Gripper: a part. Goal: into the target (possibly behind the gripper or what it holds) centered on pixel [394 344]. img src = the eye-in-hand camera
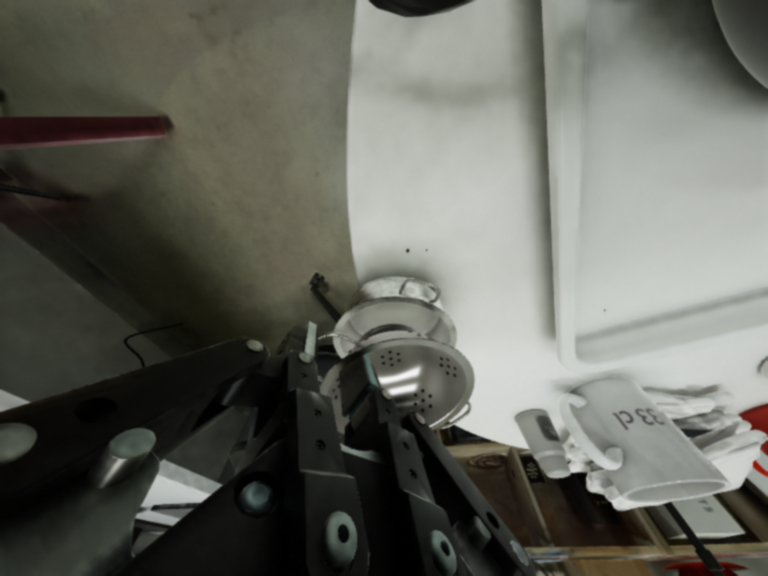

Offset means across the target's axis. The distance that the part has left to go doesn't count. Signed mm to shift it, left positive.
-4.0 mm
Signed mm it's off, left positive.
4.0 mm
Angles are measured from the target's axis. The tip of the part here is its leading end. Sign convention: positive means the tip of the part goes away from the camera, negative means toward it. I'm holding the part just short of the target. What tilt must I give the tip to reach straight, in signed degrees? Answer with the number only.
-7
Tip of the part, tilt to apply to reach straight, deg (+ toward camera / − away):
7°
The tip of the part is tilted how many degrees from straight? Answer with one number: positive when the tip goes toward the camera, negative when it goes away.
-7°
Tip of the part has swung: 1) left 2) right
1
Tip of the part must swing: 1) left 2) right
2
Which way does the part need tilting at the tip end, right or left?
Right
